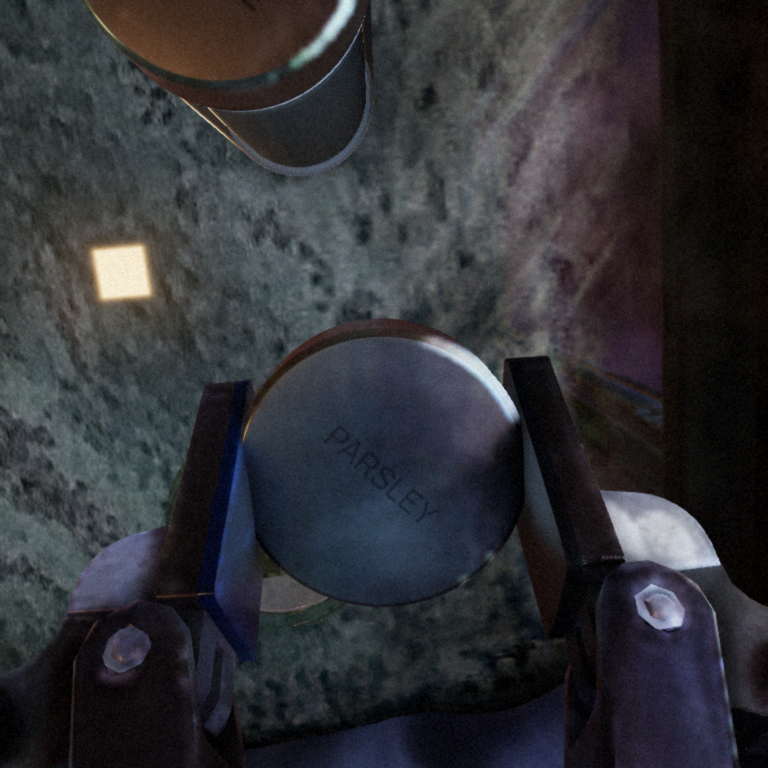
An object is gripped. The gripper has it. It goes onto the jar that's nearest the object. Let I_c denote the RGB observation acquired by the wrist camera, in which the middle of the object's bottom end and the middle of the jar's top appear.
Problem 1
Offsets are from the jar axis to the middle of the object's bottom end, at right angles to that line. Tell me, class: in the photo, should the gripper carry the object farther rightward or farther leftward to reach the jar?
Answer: It should carry it farther leftward.
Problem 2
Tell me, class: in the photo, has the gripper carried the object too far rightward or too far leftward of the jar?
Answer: It has carried it too far rightward.
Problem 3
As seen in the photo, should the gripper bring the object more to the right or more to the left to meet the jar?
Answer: It should bring it more to the left.
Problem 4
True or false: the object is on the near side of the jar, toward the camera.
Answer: True
